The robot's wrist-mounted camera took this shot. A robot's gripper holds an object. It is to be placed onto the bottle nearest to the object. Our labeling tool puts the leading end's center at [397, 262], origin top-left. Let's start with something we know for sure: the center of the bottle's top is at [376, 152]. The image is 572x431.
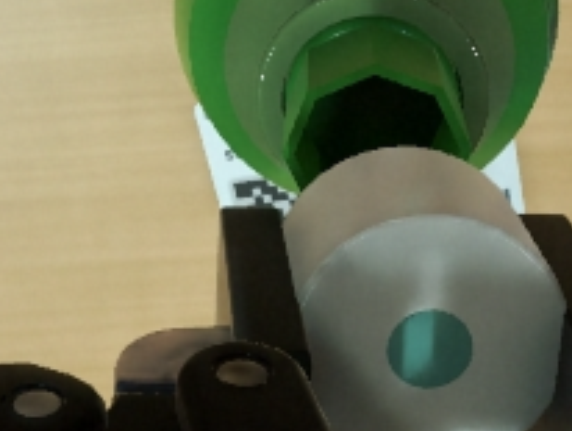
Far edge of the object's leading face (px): [409, 375]
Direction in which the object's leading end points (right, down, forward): [-0.02, -0.26, 0.96]
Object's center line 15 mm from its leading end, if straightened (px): [405, 328]
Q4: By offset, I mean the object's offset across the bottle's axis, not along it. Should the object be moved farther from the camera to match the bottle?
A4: No
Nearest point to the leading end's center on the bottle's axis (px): [383, 224]
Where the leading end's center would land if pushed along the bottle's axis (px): [389, 187]
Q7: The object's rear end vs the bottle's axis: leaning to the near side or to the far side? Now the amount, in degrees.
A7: Near side, 2°
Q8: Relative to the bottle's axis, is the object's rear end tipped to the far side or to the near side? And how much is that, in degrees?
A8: Near side, 2°
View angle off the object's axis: 27°
